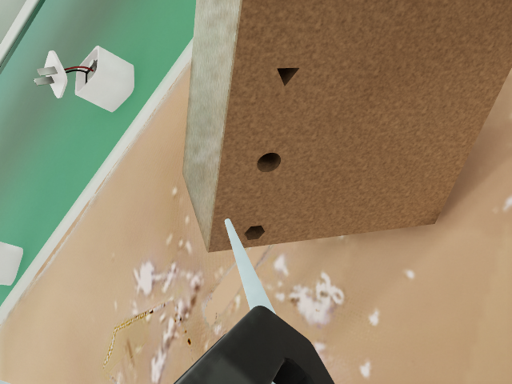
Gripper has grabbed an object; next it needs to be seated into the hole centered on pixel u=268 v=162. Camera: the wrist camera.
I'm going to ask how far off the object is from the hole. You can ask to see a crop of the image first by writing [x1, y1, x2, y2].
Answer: [80, 110, 340, 370]
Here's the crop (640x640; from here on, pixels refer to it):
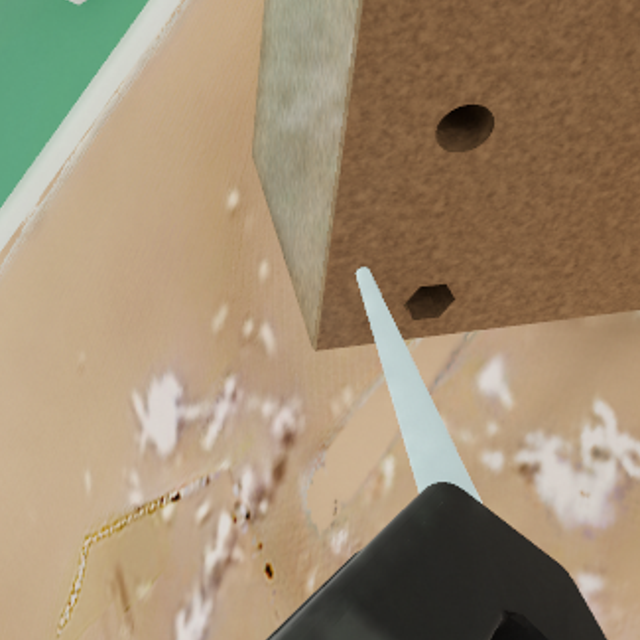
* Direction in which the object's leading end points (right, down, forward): [-0.30, -0.65, 0.70]
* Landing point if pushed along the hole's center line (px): (328, 179)
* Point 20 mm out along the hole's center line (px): (527, 257)
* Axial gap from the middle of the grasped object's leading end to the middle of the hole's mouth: 14.3 mm

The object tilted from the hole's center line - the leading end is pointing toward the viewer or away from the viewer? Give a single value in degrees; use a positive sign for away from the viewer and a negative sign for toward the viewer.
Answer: 1
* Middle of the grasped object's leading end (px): (362, 272)
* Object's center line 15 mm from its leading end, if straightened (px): (403, 385)
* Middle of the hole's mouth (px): (465, 128)

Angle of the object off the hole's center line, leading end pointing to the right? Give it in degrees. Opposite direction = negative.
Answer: -1
